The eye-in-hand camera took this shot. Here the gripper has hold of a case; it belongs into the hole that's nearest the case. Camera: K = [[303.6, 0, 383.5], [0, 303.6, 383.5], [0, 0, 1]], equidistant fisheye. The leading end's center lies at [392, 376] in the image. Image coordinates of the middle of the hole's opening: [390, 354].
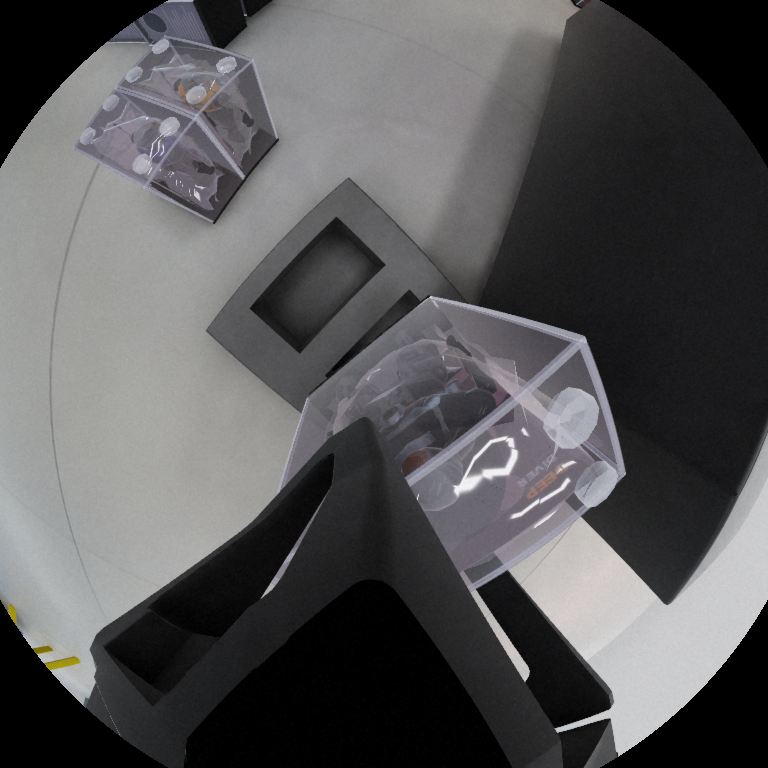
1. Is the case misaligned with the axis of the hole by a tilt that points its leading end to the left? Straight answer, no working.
no

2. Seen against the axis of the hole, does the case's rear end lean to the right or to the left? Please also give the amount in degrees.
4° left

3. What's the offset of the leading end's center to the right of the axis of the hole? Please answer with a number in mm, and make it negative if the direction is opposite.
-10.2

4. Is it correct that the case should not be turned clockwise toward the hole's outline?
Yes

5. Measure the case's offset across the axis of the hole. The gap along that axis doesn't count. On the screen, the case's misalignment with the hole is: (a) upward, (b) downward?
(a) upward

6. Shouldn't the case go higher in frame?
No

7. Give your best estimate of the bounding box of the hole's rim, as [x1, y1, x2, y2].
[324, 289, 451, 416]

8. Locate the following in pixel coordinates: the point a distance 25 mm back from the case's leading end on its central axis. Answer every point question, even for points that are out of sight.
[400, 393]

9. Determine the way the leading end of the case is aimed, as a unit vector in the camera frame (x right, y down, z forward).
[-0.11, -0.33, 0.94]

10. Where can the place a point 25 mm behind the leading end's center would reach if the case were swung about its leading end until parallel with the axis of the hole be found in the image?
[403, 392]

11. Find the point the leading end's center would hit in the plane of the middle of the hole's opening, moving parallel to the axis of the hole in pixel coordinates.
[376, 353]
